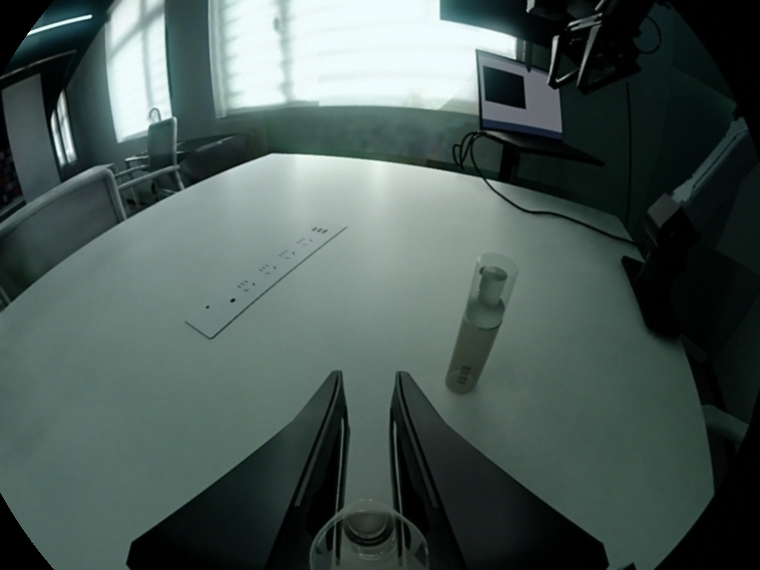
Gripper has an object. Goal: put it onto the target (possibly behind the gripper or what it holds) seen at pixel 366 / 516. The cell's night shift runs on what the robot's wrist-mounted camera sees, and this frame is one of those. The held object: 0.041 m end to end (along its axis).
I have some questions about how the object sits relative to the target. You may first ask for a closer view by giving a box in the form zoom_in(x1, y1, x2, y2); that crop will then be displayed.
zoom_in(280, 420, 430, 570)
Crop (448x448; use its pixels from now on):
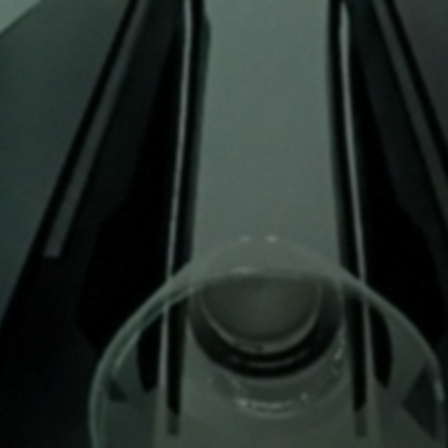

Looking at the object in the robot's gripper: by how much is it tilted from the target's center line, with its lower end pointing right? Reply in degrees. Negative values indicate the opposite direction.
-2

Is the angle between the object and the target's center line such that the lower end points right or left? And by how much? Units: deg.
2° left

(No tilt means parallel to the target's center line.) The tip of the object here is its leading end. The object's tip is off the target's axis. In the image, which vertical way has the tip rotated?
Up

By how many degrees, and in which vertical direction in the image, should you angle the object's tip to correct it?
14° down

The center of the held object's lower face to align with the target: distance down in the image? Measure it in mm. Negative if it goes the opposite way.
-7.1

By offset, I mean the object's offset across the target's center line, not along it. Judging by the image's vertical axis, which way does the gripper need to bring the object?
Up
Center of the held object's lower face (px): (262, 340)
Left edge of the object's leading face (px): (148, 335)
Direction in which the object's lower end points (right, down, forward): [-0.05, 0.63, 0.78]

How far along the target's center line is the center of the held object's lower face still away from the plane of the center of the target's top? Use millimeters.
Unclear when looking along the axis: roughly 4 to 16 mm. A look from the side would settle it.
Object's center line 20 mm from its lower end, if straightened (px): (256, 322)
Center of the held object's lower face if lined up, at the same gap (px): (256, 280)
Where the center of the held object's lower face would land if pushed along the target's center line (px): (264, 345)
